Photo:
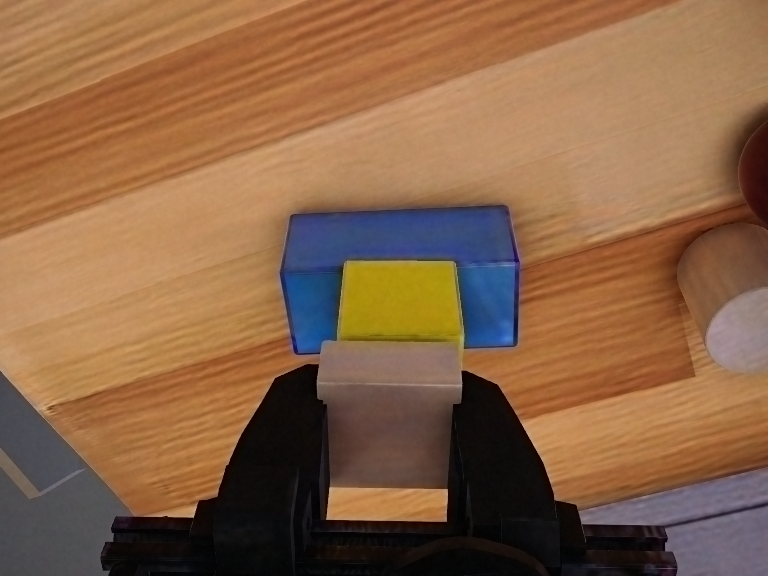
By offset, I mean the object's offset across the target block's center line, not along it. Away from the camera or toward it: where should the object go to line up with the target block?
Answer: Away from it
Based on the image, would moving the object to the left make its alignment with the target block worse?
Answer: Yes
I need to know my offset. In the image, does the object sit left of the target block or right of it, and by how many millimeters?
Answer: Left of it, 2 mm
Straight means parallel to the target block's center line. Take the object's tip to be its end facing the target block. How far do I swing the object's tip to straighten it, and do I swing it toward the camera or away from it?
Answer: 2°, toward the camera
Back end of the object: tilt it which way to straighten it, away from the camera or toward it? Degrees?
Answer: Away from the camera, 2°
